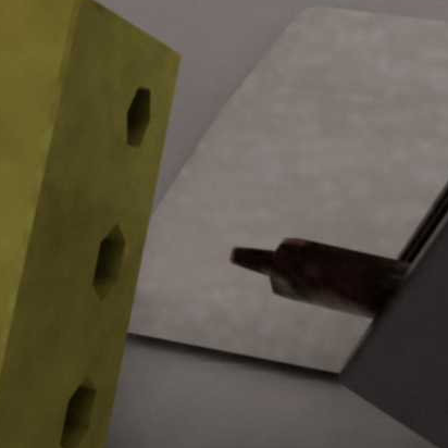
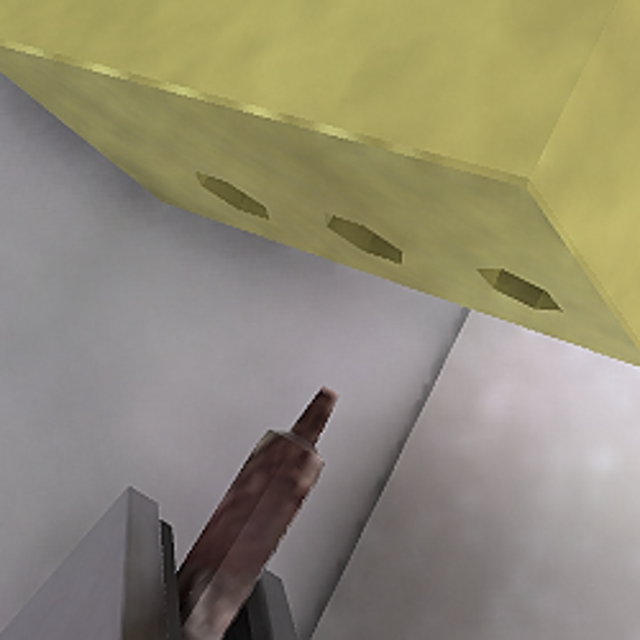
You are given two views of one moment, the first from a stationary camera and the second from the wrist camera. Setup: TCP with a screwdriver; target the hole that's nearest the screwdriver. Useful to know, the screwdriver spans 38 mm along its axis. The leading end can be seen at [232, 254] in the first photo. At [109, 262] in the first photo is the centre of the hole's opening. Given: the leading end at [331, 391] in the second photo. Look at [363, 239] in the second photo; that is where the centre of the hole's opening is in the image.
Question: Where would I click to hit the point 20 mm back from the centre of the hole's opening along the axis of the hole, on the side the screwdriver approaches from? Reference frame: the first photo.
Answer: [244, 287]

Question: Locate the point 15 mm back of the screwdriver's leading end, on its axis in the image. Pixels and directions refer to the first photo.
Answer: [333, 277]

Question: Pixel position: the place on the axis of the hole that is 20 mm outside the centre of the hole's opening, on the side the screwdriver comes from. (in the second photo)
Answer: [278, 397]

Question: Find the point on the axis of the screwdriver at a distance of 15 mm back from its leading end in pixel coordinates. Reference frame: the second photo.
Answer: [255, 514]

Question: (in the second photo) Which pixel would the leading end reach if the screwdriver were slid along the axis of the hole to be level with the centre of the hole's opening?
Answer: [400, 258]

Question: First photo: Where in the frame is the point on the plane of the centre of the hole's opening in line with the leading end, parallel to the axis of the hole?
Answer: [121, 234]

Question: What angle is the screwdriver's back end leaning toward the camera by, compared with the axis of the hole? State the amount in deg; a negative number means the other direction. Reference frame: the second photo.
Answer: 2

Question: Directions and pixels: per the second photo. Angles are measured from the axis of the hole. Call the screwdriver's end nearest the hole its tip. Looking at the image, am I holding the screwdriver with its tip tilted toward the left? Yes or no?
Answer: No

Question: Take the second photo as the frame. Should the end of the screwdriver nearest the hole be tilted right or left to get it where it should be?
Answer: left

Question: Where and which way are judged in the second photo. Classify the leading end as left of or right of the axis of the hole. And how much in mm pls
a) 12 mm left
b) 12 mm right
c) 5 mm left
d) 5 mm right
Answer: d

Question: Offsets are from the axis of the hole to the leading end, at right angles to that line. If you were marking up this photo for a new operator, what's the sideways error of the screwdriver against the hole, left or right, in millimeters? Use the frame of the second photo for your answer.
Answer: Right, 5 mm
